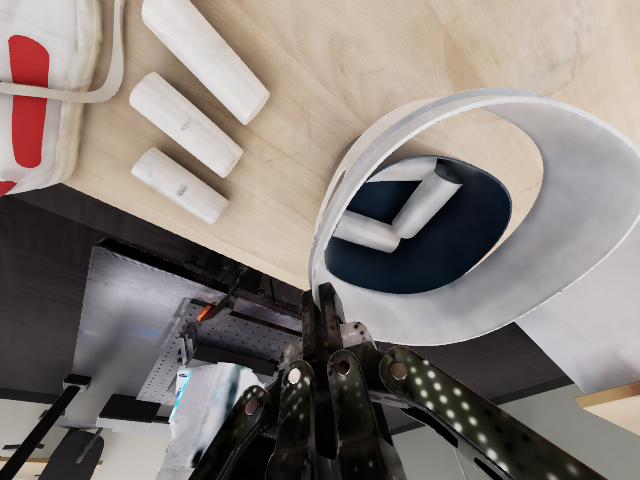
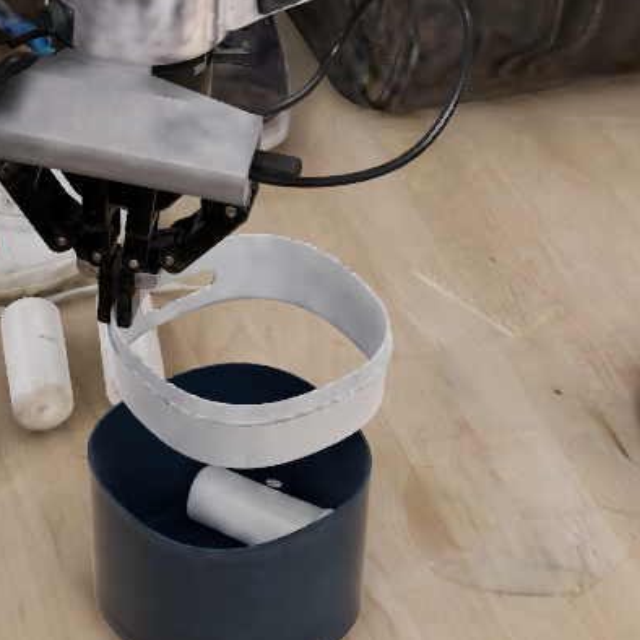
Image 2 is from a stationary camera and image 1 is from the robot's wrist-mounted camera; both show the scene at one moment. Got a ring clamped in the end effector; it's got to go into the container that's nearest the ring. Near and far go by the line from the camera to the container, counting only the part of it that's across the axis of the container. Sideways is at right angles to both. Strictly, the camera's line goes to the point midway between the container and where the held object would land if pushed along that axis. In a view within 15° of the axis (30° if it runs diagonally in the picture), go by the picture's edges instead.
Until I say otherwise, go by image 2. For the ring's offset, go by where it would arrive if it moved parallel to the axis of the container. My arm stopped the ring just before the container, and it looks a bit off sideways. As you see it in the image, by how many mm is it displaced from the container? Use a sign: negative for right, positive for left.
-9.1 mm
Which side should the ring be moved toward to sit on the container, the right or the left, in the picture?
left
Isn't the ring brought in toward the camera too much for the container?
No
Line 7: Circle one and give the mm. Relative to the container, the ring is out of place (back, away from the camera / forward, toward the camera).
Back, away from the camera, 33.2 mm
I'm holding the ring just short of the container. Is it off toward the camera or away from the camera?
It's off away from the camera.
